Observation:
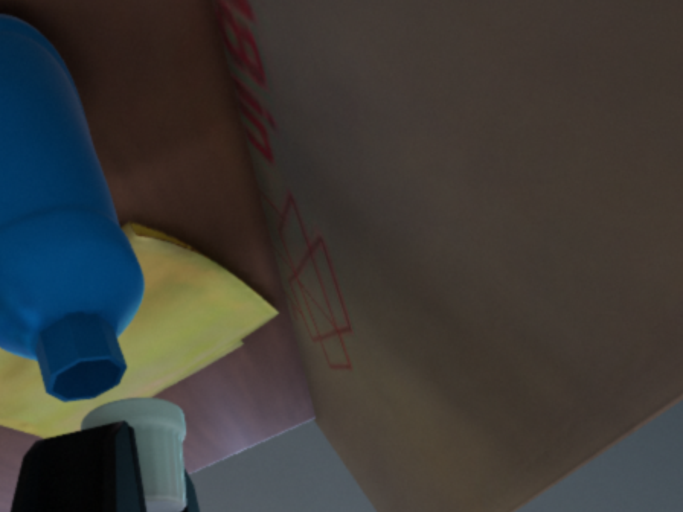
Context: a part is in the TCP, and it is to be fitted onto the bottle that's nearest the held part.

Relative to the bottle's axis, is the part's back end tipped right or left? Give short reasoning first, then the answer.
Leading end at (132, 419)
10 mm back along its center line: (136, 456)
If it were straight, that would be at (144, 454)
The difference has a component of 8.1 px left
At about 4.14 px/mm, that's 8.1 / 4.14 = 2.0 mm
Its back end leans asin(2.0 / 10) = 12° that way, so its leading end points right
So: Left

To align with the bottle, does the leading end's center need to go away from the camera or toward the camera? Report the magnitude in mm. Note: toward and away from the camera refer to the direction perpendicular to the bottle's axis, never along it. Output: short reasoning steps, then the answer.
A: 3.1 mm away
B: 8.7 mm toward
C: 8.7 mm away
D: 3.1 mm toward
Leading end at (132, 419), bottle at (86, 379)
Gap along the axis ≈ 9.9 mm
Pushed straight on, it lands at (120, 386)
Its miss has a component of 16.7 px away from the camera
Scale that way ≈ 1.92 px/mm
Offset = 16.7 / 1.92 = 8.7 mm
So: B

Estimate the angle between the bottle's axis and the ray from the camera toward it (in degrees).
60
